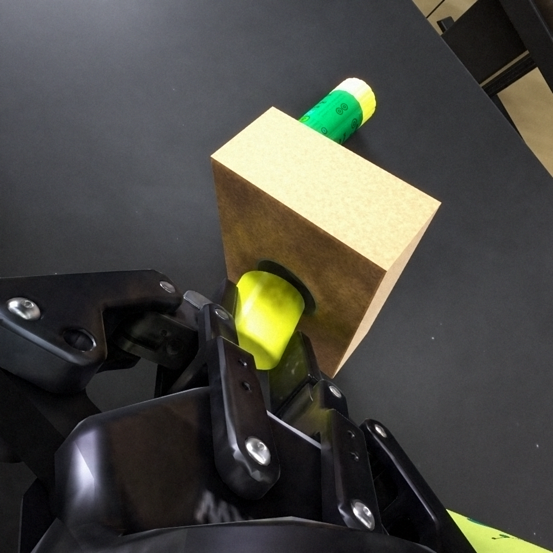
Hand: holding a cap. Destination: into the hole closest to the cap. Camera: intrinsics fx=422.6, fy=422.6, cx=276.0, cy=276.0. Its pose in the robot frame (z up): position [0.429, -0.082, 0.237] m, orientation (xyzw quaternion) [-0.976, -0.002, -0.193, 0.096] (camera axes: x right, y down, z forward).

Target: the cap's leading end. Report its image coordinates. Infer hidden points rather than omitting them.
x=272, y=294

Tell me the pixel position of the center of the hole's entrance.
x=285, y=288

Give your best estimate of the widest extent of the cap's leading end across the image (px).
70

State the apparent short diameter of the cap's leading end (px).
36

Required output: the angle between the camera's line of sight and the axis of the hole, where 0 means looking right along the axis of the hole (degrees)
67

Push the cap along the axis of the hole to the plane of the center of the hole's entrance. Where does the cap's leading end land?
x=278, y=287

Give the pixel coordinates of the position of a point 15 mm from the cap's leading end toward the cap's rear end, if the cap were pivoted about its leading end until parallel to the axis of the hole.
x=249, y=318

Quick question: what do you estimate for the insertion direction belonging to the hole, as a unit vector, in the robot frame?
[0.71, 0.71, 0.00]

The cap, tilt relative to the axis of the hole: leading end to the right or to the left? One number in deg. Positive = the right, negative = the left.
-13

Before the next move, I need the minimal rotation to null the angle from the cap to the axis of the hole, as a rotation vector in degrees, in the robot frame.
[9, -9, -11]

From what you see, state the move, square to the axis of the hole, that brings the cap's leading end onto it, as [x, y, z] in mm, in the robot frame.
[1.1, -1.1, 5.6]

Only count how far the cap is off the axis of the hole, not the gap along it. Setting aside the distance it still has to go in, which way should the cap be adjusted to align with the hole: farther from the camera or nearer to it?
Nearer

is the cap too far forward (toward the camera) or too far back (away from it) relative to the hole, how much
too far back, 5.2 mm

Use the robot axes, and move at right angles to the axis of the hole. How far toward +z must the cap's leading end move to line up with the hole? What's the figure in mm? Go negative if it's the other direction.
+5.6

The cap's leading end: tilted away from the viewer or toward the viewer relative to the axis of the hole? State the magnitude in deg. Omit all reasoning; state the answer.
10 degrees away

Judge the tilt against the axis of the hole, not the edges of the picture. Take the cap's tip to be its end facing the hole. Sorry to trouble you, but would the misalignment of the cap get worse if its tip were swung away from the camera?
Yes

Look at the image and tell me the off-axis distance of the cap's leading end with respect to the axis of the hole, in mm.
5.8
